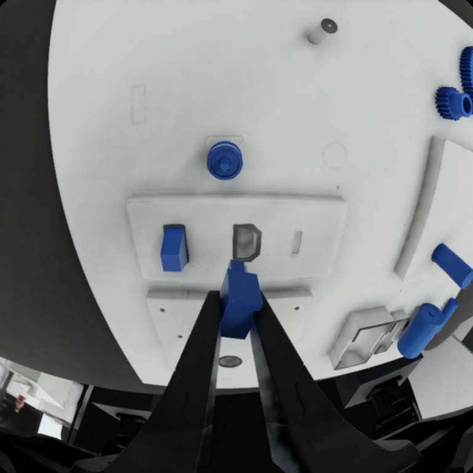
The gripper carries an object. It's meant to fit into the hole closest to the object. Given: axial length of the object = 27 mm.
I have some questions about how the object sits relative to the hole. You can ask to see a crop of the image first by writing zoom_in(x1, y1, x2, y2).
zoom_in(170, 210, 320, 360)
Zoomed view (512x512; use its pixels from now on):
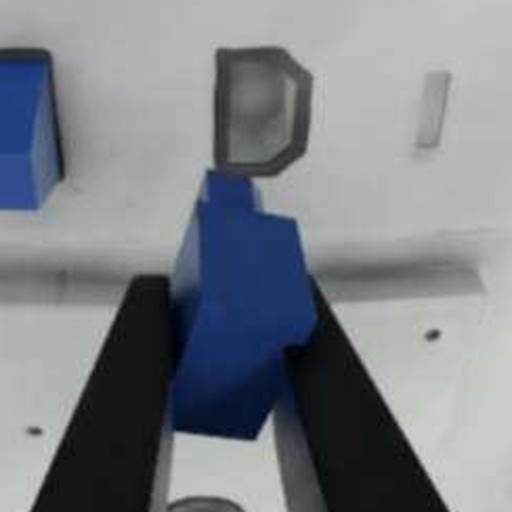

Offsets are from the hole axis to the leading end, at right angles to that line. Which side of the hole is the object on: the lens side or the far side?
the far side

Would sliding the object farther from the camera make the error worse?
Yes

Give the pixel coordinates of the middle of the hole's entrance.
(262, 116)

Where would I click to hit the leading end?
(218, 223)

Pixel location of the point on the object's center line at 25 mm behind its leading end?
(229, 366)

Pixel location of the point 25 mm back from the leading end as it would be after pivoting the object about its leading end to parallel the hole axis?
(226, 366)

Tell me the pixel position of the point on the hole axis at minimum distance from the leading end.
(276, 201)

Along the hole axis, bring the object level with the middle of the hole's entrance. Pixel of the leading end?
(213, 136)

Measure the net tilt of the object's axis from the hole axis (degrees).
1 degree
